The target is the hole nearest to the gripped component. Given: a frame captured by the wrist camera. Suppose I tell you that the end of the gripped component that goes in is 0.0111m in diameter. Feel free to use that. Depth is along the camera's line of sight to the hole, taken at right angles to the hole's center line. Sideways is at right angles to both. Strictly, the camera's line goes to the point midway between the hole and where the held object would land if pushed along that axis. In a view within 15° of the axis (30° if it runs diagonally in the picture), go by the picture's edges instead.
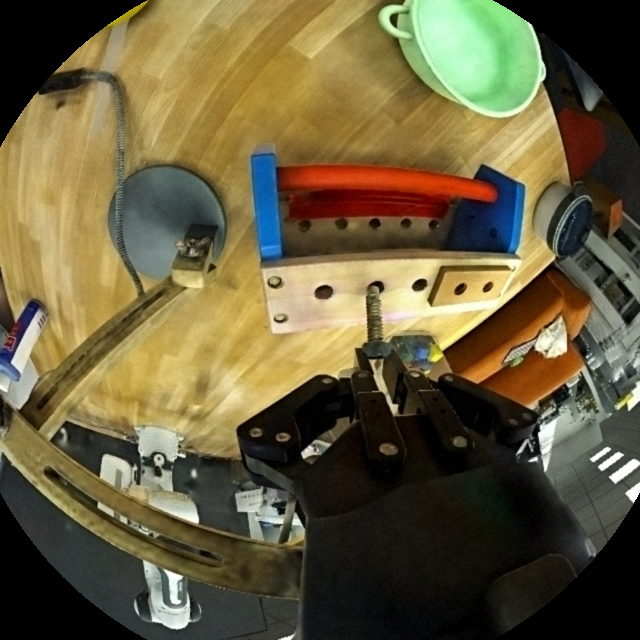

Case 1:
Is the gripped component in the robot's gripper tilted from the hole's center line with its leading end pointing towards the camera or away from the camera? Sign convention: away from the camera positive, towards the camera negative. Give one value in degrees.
-17
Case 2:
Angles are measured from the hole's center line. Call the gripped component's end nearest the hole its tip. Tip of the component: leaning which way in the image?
Right
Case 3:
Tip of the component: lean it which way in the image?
Left
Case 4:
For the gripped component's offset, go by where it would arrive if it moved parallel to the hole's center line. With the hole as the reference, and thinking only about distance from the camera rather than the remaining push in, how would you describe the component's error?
Closer to the camera than the target
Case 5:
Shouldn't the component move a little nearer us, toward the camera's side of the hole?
No
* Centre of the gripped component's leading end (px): (372,287)
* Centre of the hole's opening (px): (375,288)
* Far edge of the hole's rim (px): (378,293)
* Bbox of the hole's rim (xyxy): [367, 281, 384, 295]
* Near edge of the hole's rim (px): (372,282)
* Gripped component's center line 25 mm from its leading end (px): (374,320)
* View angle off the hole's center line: 47°
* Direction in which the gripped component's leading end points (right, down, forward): [0.02, -0.95, 0.30]
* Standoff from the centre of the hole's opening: 0.78 cm
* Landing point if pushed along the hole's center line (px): (369,281)
